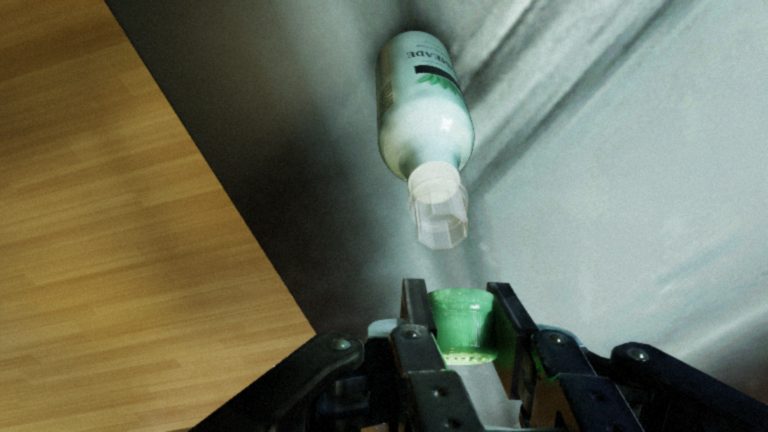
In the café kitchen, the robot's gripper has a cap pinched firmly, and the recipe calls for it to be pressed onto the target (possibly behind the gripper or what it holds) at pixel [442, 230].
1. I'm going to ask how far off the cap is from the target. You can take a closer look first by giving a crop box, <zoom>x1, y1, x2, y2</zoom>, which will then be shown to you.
<zoom>340, 170, 580, 410</zoom>
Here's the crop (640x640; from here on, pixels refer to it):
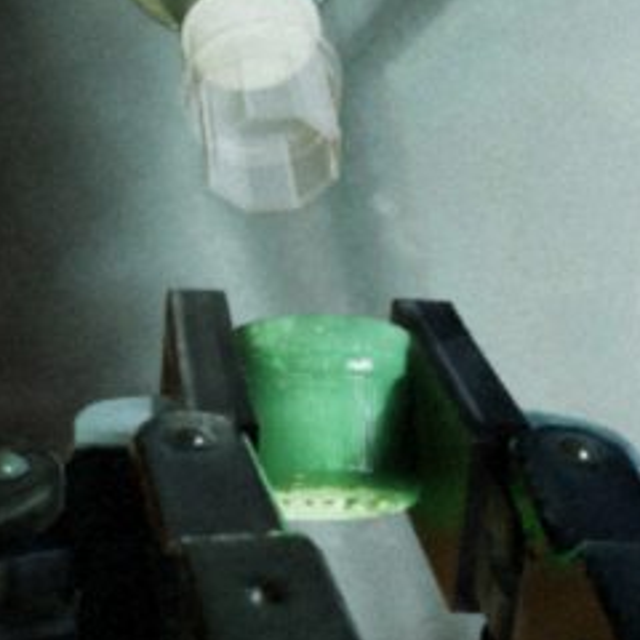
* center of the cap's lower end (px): (310, 343)
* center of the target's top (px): (273, 162)
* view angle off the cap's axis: 73.8°
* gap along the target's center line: 34.3 mm
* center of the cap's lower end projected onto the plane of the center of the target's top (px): (277, 162)
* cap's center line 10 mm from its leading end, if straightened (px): (322, 407)
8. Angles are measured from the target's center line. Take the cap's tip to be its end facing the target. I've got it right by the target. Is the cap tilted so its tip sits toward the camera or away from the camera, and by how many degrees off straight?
Tip toward the camera, 23.5°
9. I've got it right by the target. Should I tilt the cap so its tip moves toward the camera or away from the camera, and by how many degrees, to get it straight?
Tip away from the camera, 23.5°
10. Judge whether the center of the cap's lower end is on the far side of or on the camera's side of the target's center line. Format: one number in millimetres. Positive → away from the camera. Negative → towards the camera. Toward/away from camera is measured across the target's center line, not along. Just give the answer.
+0.3
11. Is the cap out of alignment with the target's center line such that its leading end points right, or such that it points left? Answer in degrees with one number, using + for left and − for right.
-6.7
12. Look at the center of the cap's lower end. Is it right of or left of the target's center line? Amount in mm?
0.5 mm right
